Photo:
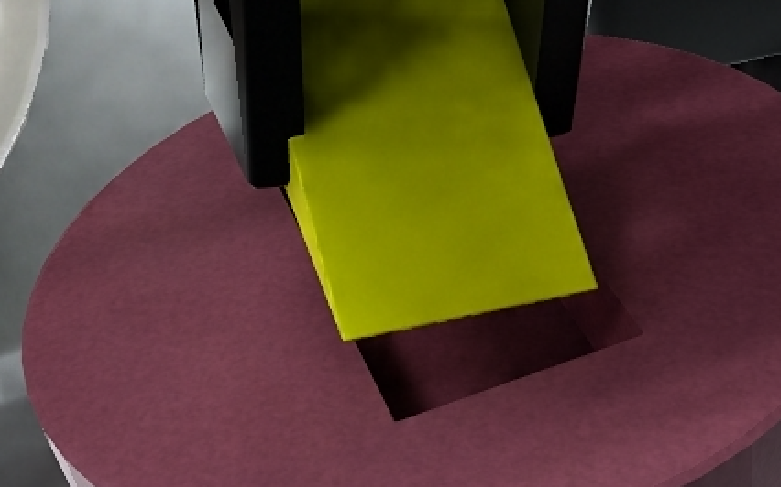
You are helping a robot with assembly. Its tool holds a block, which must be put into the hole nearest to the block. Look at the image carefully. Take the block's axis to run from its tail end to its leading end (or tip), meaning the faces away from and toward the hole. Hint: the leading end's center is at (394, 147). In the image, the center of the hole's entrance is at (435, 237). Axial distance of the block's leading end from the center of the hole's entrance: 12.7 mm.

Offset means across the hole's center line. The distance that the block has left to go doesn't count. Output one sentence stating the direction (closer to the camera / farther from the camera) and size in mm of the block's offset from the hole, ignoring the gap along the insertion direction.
The block is 2 mm farther from the camera.
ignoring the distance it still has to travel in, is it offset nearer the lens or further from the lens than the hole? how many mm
further from the lens, 2 mm
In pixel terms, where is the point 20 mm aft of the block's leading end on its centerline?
(396, 5)
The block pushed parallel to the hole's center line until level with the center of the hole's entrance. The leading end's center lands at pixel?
(412, 231)
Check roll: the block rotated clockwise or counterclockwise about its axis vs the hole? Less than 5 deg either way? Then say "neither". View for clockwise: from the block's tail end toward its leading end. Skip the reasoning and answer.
neither
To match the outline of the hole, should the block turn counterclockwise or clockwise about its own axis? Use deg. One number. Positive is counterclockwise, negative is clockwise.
1.5
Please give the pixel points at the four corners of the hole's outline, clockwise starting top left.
(266, 160), (466, 97), (647, 334), (394, 422)
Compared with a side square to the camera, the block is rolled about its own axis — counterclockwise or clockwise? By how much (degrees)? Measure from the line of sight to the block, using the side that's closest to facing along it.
Counterclockwise, 17.1 deg
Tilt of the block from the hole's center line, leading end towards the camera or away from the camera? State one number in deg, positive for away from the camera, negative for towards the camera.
8.2
